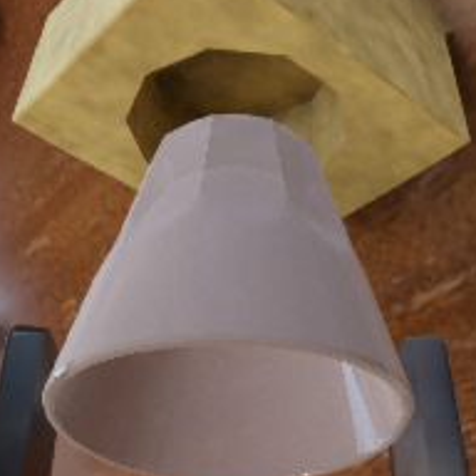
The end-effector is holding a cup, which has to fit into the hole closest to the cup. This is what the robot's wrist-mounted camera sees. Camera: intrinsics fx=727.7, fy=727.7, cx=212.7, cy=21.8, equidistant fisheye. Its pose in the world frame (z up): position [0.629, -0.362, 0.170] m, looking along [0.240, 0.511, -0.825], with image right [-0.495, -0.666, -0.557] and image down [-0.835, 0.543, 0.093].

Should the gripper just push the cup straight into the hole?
Not yet. Tilt the cup's rear end 5° farther from the camera, pivoting on its leading end. Shift the cup 2.0 mm closer to the camera. Then push it straight in.
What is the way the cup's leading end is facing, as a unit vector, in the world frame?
[0.65, 0.09, -0.75]
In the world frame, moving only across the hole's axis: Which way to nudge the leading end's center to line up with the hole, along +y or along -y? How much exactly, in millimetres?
-y, 1.4 mm
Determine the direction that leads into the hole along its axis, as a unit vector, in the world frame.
[0.69, 0.00, -0.72]
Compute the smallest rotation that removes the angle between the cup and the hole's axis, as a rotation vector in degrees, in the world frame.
[-4, -2, -3]
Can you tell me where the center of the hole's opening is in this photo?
[236, 129]
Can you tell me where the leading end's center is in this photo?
[234, 173]
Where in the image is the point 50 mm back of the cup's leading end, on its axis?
[229, 390]
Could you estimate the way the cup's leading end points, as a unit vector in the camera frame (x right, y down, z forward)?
[0.04, -0.57, 0.82]
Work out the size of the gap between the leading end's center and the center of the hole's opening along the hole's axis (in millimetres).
10.4 mm
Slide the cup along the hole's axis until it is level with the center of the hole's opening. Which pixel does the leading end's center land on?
[236, 135]
